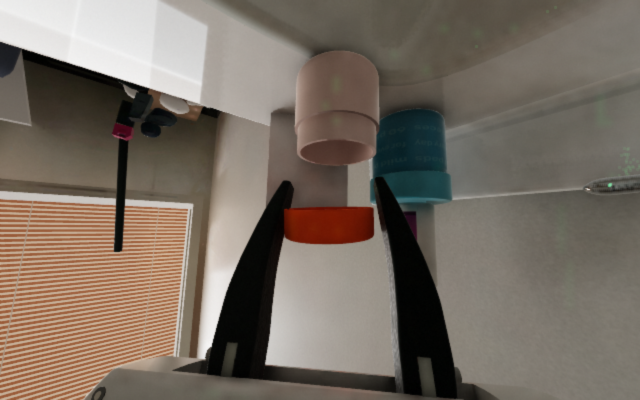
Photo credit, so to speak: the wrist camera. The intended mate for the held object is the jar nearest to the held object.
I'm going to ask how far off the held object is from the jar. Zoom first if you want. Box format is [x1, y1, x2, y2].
[260, 90, 450, 280]
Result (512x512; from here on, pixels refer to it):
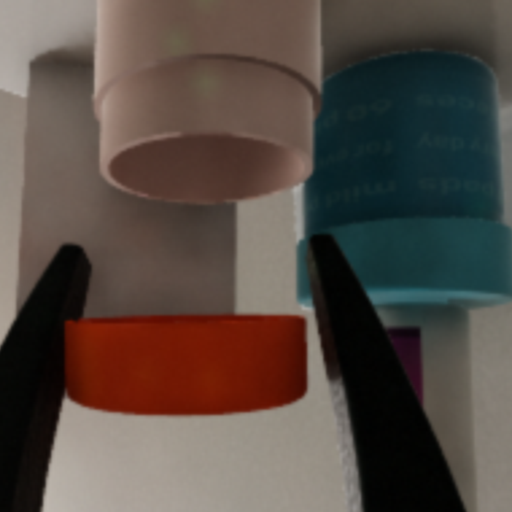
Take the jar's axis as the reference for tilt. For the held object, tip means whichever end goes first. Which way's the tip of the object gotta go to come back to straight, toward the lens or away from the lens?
Away
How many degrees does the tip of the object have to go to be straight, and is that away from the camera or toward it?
7°, away from the camera
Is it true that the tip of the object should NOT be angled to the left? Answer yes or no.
yes
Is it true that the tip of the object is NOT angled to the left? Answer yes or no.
no
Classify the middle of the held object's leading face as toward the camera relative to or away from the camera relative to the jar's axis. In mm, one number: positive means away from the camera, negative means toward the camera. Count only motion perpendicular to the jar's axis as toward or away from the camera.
-0.4
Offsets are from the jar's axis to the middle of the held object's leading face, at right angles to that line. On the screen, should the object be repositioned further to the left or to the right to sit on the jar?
It should be repositioned further to the right.
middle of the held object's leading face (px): (184, 318)
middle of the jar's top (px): (205, 173)
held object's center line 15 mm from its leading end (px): (185, 382)
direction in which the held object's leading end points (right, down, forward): [-0.02, -1.00, 0.00]
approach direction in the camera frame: [0.02, -0.99, 0.12]
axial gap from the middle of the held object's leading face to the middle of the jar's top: 34.9 mm
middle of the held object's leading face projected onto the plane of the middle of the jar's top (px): (187, 173)
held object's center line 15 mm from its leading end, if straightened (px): (183, 383)
